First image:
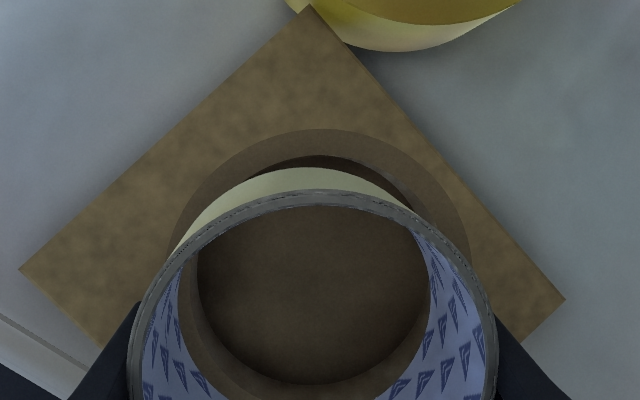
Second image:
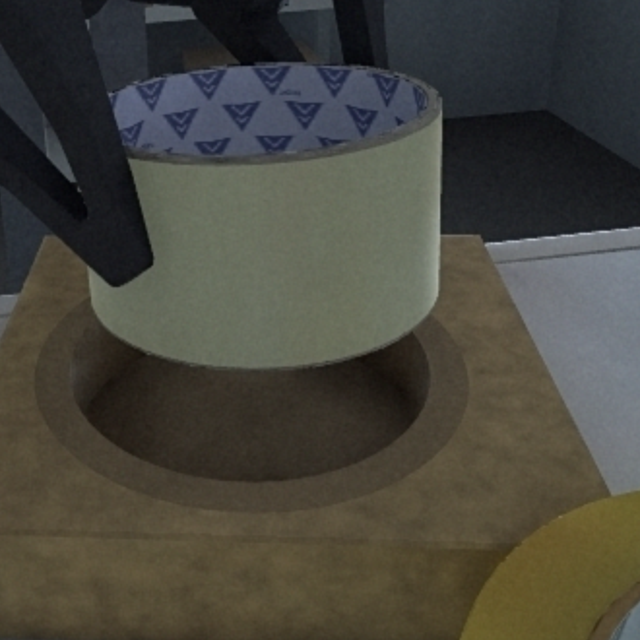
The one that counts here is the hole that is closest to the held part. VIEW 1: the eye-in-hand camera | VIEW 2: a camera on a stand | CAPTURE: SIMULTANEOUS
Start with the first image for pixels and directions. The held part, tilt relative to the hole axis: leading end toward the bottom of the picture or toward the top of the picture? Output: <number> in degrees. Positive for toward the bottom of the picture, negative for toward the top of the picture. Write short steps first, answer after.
Leading end at (306, 304)
30 mm back along its center line: (313, 345)
If it were straight, that would be at (316, 336)
The difference has a component of 9.5 px toward the bottom of the picture
At about 3.95 px/mm, that's 9.5 / 3.95 = 2.4 mm
Its back end leans asin(2.4 / 30) = 5° that way, so its leading end points toward the top of the picture
Final answer: -5

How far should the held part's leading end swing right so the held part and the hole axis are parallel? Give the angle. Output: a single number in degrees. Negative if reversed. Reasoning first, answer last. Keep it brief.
Leading end at (306, 304)
30 mm back along its center line: (313, 345)
If it were straight, that would be at (316, 336)
The difference has a component of 3.6 px left
At about 4.03 px/mm, that's 3.6 / 4.03 = 0.9 mm
Its back end leans asin(0.9 / 30) = 2° that way, so its leading end points right
Final answer: -2

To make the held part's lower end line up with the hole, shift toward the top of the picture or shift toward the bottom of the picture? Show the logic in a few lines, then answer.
Leading end at (306, 304), hole at (322, 285)
Gap along the axis ≈ 17.5 mm
Pushed straight in, it lands at (301, 290)
Its miss has a component of 3.8 px toward the bottom of the picture
Scale that way ≈ 2.97 px/mm
Offset = 3.8 / 2.97 = 1.3 mm
Final answer: Up

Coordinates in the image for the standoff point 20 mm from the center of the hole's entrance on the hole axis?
(330, 301)

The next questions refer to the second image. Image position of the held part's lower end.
(260, 282)

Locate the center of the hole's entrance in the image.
(246, 357)

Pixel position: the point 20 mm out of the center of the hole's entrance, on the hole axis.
(245, 286)

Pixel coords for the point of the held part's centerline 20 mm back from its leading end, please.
(257, 205)

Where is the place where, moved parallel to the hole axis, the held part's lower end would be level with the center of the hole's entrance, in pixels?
(261, 343)

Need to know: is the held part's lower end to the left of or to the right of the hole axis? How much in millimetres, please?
Right, 3.7 mm

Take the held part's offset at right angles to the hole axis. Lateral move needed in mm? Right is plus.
-3.7 mm
